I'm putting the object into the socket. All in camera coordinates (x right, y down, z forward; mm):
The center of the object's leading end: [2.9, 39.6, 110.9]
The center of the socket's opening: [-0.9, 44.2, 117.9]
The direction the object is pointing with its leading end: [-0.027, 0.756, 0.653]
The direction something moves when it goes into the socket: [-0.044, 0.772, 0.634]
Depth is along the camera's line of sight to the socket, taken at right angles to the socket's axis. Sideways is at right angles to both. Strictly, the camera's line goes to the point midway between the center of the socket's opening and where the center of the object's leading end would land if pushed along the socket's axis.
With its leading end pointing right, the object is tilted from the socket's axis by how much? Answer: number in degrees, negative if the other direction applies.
1

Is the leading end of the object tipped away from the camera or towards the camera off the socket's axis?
Away

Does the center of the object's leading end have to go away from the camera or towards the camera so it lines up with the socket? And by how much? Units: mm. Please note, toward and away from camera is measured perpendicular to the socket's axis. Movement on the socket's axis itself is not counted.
2.1 mm away

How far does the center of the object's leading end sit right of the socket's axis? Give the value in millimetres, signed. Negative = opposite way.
3.7
